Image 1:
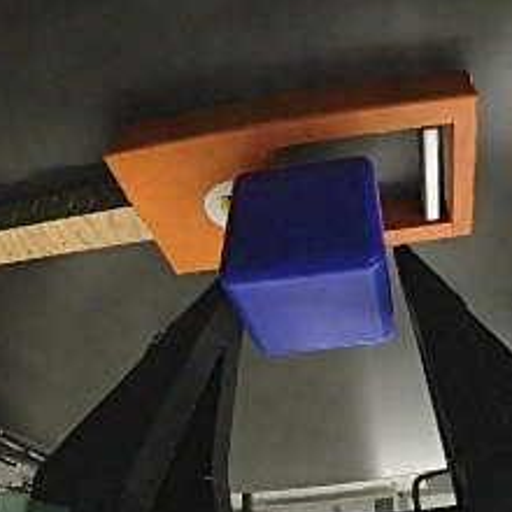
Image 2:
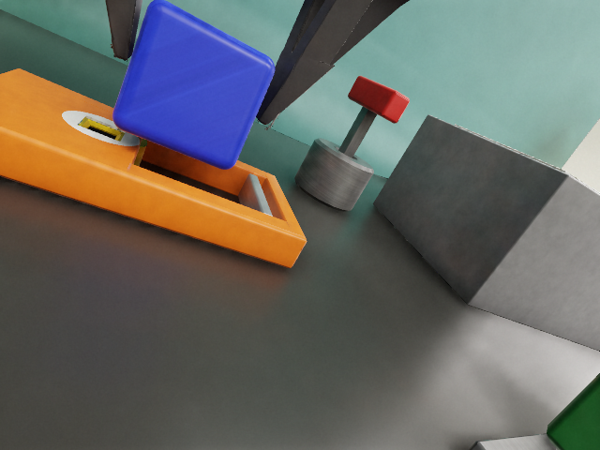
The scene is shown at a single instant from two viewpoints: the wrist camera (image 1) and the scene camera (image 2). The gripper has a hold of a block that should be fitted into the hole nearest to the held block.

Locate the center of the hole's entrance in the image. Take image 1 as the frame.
(366, 189)
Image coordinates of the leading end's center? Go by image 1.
(312, 206)
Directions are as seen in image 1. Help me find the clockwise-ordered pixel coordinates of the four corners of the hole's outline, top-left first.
(262, 150), (453, 123), (452, 222), (295, 243)
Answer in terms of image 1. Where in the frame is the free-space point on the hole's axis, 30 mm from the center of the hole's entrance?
(375, 266)
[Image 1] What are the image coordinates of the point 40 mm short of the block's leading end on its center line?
(313, 314)
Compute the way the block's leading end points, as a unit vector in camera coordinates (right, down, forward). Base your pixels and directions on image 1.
[-0.06, -0.73, 0.68]
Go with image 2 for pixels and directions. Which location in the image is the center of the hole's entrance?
(212, 171)
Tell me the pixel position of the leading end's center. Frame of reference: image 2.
(174, 140)
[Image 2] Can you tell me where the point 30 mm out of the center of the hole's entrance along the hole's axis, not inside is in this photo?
(244, 99)
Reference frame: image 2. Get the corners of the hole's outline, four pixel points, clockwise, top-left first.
(146, 127), (266, 177), (286, 221), (131, 163)
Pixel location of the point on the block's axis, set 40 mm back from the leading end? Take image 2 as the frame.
(215, 33)
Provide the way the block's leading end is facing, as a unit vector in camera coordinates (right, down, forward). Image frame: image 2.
[-0.43, 0.86, 0.26]
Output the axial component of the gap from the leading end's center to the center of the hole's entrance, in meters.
0.005 m
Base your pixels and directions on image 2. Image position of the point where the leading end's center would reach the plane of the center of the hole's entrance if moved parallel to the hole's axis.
(169, 153)
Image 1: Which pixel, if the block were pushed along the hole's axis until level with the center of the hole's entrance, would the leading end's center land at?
(312, 194)
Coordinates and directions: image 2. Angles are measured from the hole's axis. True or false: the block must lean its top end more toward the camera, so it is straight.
True
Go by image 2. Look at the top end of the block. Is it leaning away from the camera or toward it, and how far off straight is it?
Away from the camera, 4 degrees
